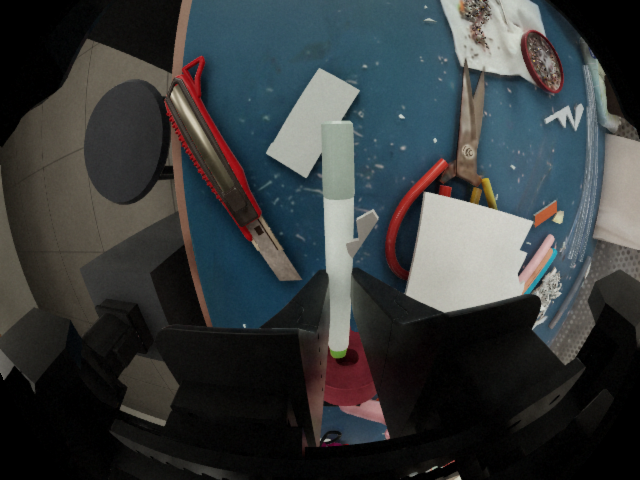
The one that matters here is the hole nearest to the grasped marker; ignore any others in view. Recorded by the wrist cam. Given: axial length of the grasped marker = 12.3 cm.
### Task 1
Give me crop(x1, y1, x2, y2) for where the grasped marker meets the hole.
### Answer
crop(290, 290, 390, 390)
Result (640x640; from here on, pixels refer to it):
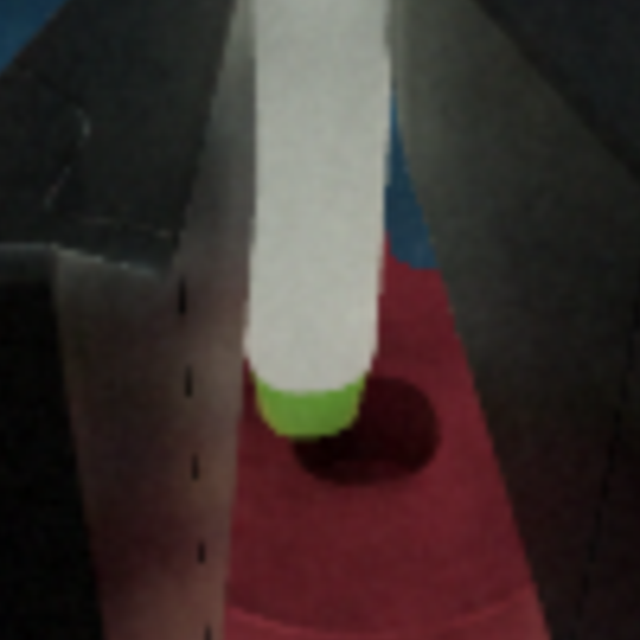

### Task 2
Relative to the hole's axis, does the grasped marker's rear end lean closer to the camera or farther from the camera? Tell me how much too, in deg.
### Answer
closer, 8°

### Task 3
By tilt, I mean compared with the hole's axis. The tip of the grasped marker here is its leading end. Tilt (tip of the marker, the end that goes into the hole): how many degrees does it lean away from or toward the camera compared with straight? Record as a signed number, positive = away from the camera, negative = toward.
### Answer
8°

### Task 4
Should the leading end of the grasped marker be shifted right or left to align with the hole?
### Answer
right

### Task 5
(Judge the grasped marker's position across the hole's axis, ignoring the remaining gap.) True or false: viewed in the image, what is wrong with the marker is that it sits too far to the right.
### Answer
False

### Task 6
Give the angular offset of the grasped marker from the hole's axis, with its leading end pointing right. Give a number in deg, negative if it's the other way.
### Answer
-1

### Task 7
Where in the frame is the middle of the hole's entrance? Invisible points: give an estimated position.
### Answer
[363, 428]

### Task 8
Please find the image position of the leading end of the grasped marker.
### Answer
[308, 403]

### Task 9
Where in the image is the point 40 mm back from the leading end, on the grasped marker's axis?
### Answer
[312, 109]

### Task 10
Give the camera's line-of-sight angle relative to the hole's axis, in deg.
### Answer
41°

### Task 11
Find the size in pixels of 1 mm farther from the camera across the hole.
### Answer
7.5

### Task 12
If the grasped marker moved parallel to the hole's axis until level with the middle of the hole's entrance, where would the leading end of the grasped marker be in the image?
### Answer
[308, 431]
